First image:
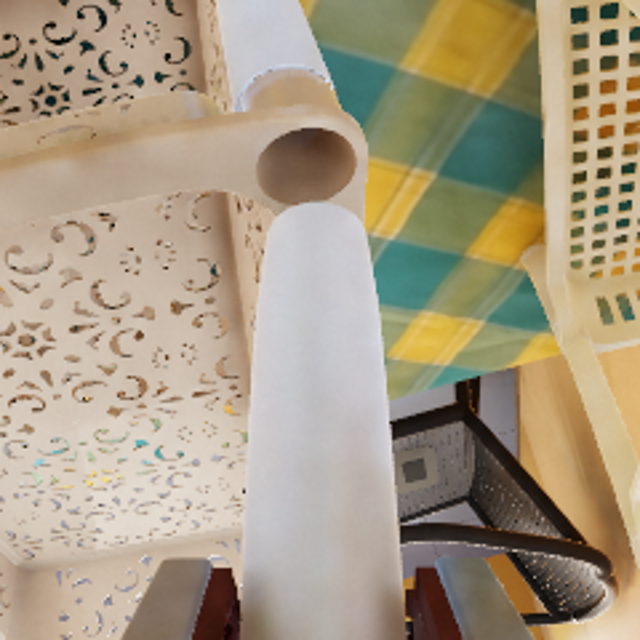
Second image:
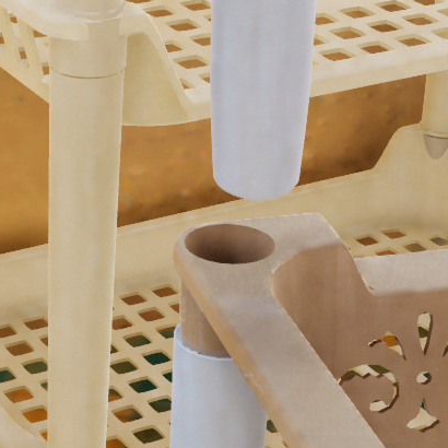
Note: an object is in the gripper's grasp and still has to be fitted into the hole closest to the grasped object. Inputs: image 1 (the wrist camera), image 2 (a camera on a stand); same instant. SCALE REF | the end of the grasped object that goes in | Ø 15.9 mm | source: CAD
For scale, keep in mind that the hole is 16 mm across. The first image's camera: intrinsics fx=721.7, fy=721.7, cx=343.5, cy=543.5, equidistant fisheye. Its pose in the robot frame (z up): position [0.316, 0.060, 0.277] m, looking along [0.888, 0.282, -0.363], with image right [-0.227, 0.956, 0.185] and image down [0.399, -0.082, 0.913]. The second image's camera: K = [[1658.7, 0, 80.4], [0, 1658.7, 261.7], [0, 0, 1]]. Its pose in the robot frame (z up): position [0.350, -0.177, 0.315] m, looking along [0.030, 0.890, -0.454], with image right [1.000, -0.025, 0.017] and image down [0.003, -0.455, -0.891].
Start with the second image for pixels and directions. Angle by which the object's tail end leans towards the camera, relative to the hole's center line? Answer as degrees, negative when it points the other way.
10
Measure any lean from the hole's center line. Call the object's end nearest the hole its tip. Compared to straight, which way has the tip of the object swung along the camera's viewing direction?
Away from the camera
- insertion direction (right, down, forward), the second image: [-0.02, 0.89, 0.45]
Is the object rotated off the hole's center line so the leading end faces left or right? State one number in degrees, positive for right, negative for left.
1
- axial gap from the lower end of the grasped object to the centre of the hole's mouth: 13 mm
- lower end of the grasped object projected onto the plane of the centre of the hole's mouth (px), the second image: (251, 243)
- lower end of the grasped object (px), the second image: (256, 176)
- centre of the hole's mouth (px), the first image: (306, 168)
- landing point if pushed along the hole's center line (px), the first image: (303, 186)
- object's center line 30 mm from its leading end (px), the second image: (262, 25)
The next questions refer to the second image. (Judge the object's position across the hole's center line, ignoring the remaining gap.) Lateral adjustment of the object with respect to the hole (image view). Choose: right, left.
Left
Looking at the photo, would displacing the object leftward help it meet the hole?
Yes
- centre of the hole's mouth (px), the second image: (229, 243)
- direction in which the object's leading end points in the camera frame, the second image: [0.03, 0.80, 0.60]
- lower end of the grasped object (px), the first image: (316, 239)
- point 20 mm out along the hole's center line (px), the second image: (236, 140)
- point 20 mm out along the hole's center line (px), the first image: (327, 251)
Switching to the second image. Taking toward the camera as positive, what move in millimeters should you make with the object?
1 mm
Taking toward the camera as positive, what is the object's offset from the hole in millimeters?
-1 mm
